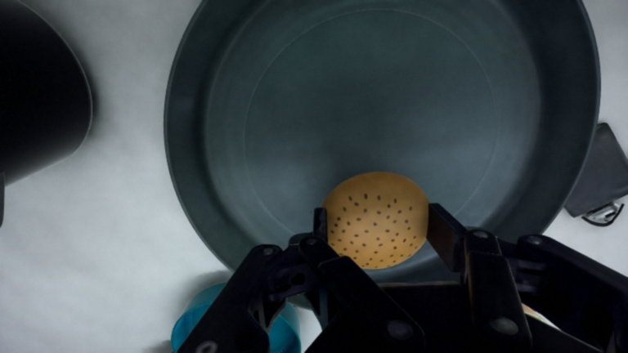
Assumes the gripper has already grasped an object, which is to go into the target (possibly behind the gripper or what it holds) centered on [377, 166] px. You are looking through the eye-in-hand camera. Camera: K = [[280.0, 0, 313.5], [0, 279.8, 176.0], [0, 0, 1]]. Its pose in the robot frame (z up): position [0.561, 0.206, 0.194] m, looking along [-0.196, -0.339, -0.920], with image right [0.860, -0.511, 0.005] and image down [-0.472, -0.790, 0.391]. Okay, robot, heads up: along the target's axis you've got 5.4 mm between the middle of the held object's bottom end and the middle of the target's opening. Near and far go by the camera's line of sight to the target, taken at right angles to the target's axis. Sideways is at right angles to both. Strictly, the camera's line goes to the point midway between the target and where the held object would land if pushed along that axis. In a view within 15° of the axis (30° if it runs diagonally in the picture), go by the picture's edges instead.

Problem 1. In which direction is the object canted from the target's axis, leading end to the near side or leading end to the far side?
Near side
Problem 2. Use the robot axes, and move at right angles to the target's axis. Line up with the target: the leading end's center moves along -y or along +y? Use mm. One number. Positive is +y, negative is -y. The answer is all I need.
27.0
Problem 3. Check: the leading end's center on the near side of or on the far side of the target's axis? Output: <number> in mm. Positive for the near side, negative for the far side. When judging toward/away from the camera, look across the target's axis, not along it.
-28.2
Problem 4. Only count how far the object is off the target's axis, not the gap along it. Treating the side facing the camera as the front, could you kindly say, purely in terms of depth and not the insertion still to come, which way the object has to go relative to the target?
Toward the front
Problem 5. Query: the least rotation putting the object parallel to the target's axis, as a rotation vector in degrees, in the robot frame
[-4, 0, 0]
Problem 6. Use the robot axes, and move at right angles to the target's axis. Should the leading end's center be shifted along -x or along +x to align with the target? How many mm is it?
17.5 mm +x
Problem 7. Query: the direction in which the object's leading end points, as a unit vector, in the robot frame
[0.01, 0.07, -1.00]
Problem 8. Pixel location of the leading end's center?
[373, 217]
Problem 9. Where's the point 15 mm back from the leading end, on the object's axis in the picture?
[378, 232]
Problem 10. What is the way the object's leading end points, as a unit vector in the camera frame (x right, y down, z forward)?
[-0.03, -0.45, 0.89]
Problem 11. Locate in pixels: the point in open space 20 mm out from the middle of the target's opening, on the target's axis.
[385, 179]
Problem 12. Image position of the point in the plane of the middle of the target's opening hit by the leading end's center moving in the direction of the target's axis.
[371, 213]
